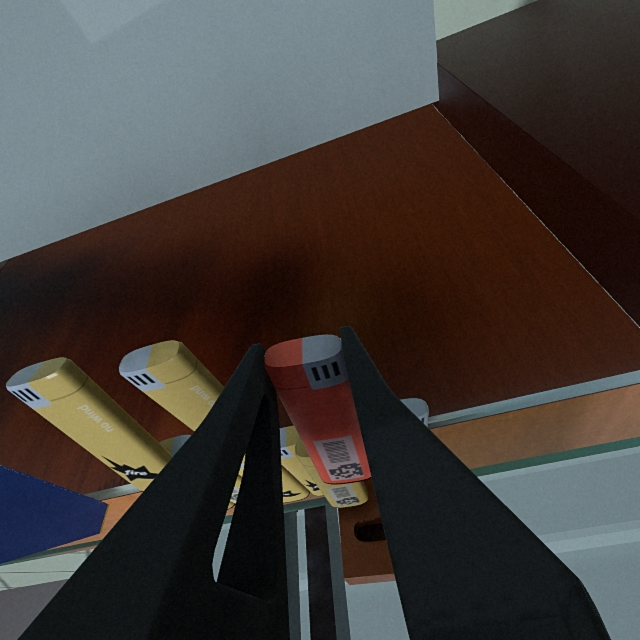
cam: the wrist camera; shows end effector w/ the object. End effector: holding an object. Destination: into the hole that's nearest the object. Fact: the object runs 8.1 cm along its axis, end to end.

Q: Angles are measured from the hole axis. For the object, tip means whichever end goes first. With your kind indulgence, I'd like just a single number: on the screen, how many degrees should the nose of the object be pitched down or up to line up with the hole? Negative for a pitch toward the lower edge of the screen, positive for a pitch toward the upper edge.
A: +5°

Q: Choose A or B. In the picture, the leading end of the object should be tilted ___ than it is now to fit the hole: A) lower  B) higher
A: B

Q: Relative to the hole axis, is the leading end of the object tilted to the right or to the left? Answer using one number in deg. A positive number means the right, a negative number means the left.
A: 2

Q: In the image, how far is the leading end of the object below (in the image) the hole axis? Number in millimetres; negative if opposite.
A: -5.2

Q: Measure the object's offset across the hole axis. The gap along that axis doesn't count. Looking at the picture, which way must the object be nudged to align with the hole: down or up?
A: Down

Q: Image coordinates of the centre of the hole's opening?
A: [375, 529]

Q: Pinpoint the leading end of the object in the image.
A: [348, 471]

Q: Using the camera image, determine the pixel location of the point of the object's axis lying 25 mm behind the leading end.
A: [337, 443]

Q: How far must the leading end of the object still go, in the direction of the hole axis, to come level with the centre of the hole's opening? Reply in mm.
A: Can't tell exactly from nearly end-on: about 63 to 89 mm. A look from the side would settle it.

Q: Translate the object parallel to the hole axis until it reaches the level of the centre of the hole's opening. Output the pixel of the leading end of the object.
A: [367, 520]

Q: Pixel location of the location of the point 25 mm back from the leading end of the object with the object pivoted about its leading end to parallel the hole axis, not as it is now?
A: [339, 448]
